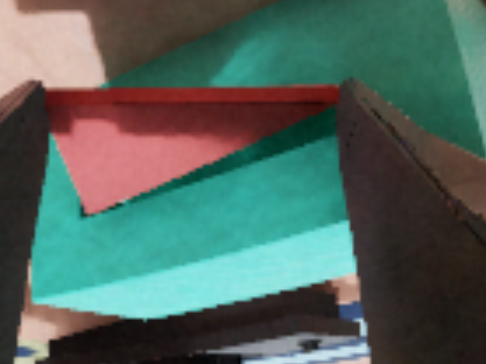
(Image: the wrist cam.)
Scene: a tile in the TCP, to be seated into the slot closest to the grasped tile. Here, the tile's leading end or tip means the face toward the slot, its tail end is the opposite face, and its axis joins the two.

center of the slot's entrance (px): (204, 162)
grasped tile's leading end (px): (196, 161)
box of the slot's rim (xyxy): [78, 85, 371, 220]
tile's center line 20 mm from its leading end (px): (129, 134)
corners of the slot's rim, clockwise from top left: (78, 190), (364, 85), (371, 121), (79, 220)
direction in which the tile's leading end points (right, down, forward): [0.70, 0.41, 0.58]
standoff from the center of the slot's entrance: 6.8 mm
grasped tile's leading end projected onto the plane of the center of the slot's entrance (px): (213, 168)
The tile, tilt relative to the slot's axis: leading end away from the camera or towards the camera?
towards
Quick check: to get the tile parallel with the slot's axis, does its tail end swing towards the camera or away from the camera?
towards
